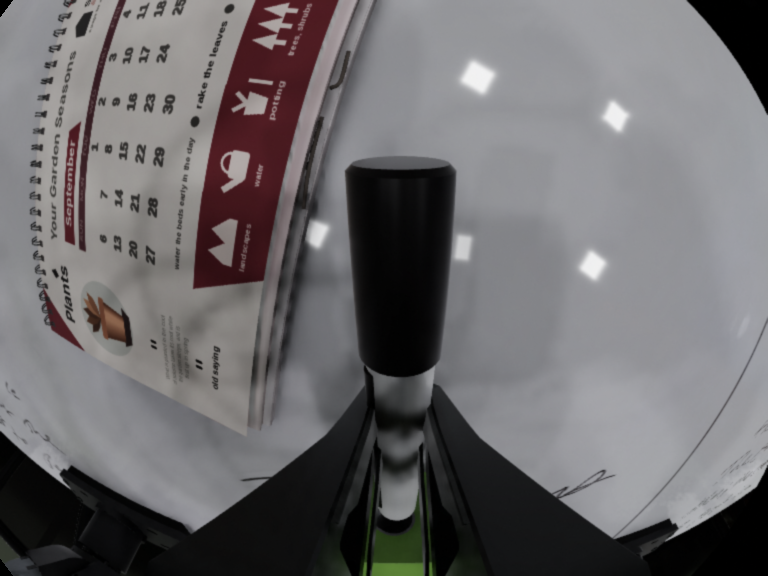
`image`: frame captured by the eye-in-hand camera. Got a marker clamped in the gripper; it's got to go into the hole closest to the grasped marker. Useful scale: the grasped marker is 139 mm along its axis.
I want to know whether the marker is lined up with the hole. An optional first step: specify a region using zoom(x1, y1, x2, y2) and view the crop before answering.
zoom(330, 410, 480, 560)
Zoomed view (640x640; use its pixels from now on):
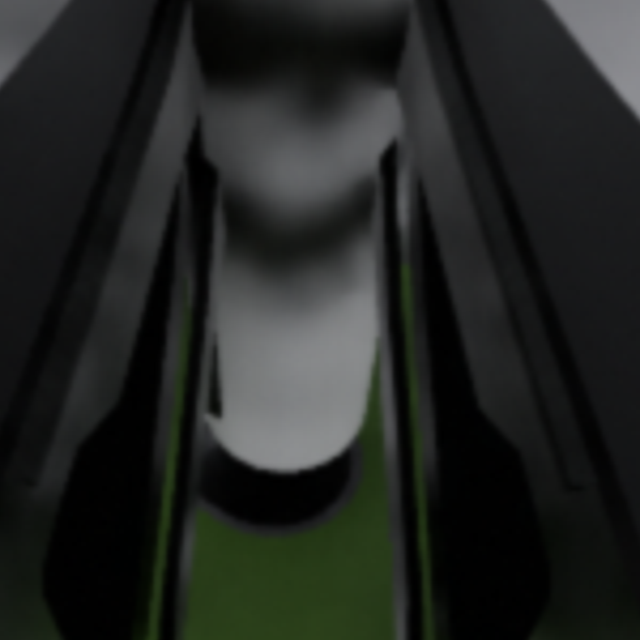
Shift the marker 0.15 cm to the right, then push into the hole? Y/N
No. That move goes the wrong way. Tilt the marker's back end 8 degrees further from the camera, pivoting on its leading end. Shift the marker 0.15 cm to the left. Then guide it straight in.
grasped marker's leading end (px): [285, 405]
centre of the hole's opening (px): [270, 462]
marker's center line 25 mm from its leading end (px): [288, 312]
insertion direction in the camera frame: [0.02, 0.93, 0.37]
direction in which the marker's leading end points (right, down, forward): [0.02, 0.86, 0.50]
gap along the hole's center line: 1.40 cm
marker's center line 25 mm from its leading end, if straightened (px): [287, 280]
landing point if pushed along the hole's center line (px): [284, 462]
